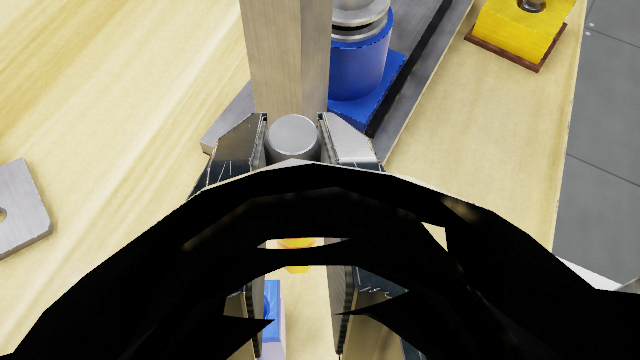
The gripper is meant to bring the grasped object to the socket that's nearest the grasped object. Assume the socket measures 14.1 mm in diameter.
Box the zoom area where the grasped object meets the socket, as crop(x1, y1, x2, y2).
crop(200, 110, 450, 360)
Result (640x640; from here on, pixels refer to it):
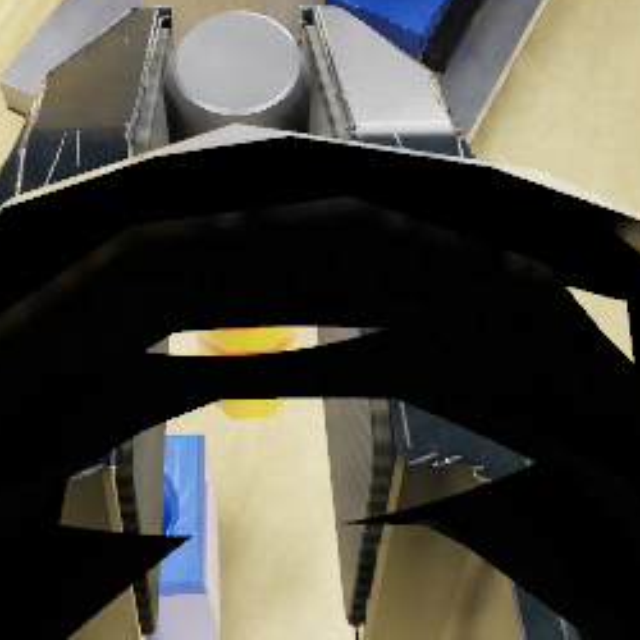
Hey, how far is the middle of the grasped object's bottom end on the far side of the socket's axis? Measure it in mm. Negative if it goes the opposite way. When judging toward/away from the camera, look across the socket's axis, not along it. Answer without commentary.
2
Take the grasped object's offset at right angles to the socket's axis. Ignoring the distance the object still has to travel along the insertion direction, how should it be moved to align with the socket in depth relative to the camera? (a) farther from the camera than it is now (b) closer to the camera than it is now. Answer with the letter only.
b
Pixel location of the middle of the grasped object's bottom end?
(249, 376)
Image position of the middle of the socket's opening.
(124, 509)
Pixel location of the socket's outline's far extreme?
(115, 461)
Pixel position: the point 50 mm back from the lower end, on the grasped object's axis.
(240, 167)
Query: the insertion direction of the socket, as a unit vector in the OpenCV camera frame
[-0.02, 0.51, 0.86]
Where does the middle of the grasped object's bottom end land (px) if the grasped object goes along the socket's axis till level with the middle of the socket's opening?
(253, 459)
